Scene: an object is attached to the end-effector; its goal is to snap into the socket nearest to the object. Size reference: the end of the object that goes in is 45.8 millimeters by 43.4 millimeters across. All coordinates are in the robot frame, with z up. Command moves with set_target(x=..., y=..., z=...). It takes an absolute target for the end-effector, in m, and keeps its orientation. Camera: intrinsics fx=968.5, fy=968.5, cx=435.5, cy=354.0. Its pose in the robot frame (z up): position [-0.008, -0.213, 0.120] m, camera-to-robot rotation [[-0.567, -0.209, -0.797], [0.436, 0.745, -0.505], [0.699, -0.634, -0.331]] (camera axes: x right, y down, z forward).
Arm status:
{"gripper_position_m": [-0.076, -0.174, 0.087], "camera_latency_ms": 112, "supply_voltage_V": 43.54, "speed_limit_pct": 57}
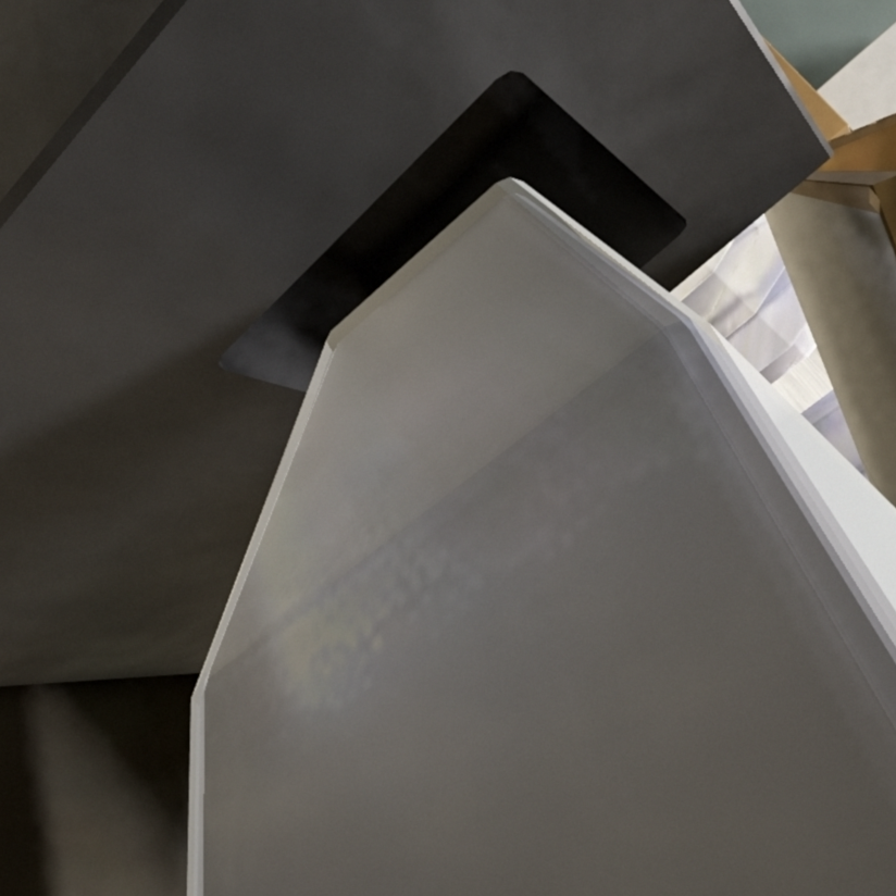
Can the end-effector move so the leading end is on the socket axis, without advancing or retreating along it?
set_target(x=-0.075, y=-0.174, z=0.088)
